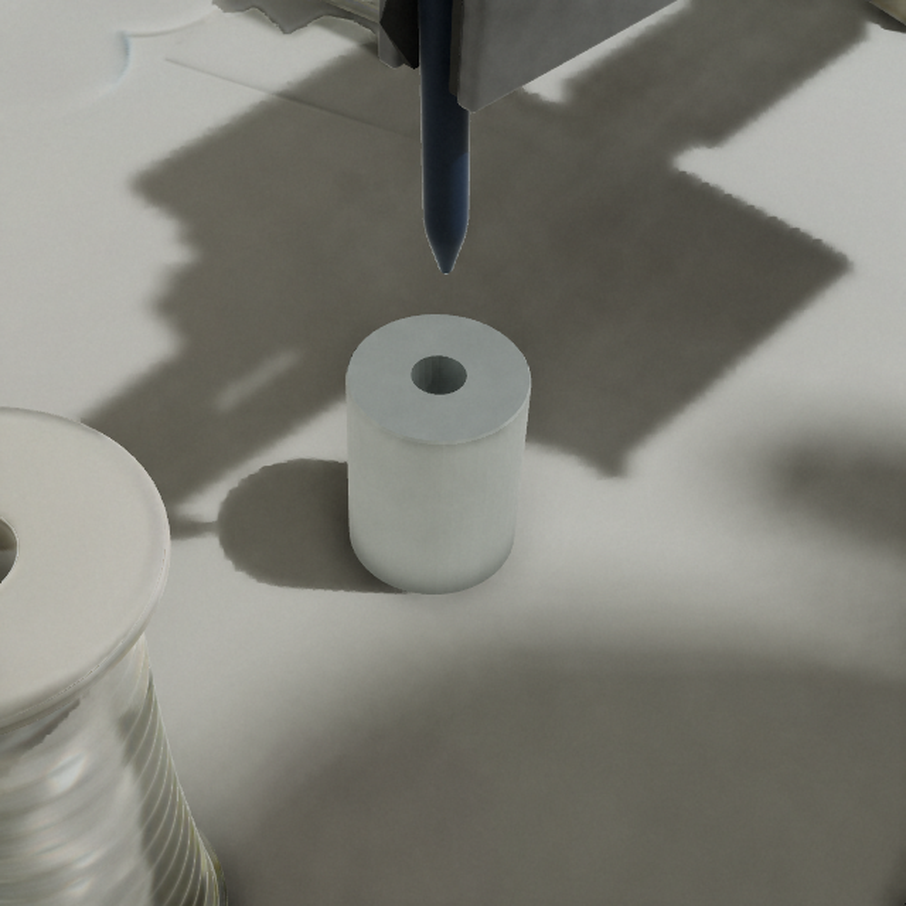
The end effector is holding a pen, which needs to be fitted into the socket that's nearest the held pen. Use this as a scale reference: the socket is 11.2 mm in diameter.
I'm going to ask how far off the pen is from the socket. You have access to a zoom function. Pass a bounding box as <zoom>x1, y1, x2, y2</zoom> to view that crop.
<zoom>290, 60, 670, 440</zoom>
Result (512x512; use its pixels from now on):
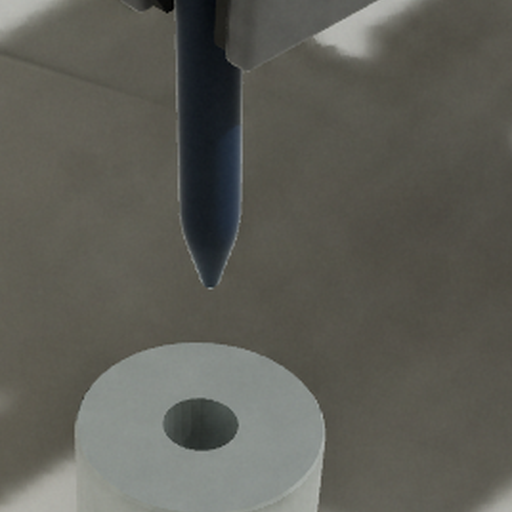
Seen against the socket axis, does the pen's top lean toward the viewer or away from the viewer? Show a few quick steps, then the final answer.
If it were straight, the pen would be seen about 50° from end-on
It's seen about 47° from end-on
Its top leans 50 - 47 = 3° toward the viewer, so its leading end points away from the viewer
Final answer: toward
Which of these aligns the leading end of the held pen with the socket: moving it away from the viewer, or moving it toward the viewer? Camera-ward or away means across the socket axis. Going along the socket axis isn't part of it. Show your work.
Leading end at (210, 289), socket at (200, 424)
Gap along the axis ≈ 28.7 mm
Pushed straight in, it lands at (203, 438)
Its miss has a component of 14.5 px toward the viewer
Scale that way ≈ 4.69 px/mm
Offset = 14.5 / 4.69 = 3.1 mm
Final answer: away
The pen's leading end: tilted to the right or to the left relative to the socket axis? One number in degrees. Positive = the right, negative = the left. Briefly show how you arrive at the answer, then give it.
Leading end at (210, 289)
30 mm back along its center line: (209, 114)
If it were straight, that would be at (218, 106)
The difference has a component of 8.5 px to the left
At about 7.99 px/mm, that's 8.5 / 7.99 = 1.1 mm
Its top leans asin(1.1 / 30) = 2° that way, so its leading end points to the right
Final answer: 2
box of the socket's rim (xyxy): [162, 398, 238, 450]
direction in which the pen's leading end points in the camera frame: [0.00, 0.64, 0.77]
